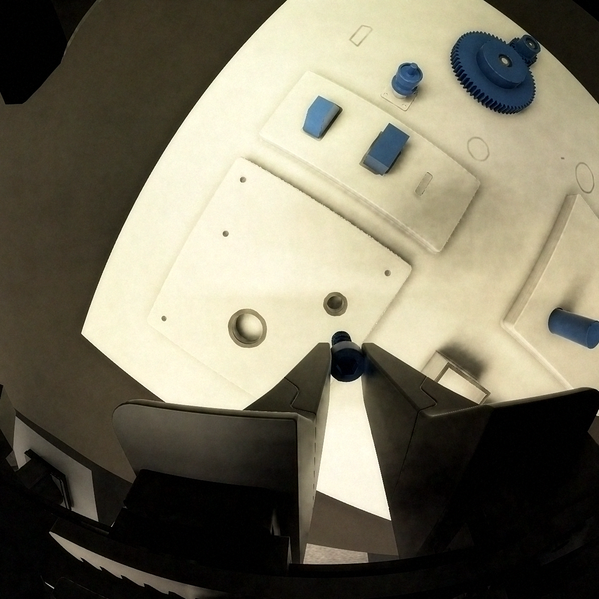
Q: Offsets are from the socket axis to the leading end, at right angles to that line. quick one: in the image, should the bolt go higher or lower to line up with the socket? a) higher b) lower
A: a

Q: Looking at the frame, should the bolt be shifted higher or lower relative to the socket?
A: Higher

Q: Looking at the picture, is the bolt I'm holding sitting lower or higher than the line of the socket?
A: lower

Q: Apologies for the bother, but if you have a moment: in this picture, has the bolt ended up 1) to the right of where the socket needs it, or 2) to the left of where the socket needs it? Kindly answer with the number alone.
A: 1

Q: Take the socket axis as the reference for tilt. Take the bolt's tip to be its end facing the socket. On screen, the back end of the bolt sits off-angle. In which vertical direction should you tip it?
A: Up

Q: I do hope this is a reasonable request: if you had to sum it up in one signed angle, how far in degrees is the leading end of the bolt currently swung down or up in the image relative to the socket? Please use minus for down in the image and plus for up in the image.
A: +2°

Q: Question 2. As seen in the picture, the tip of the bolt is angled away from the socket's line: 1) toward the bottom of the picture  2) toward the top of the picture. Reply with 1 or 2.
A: 2
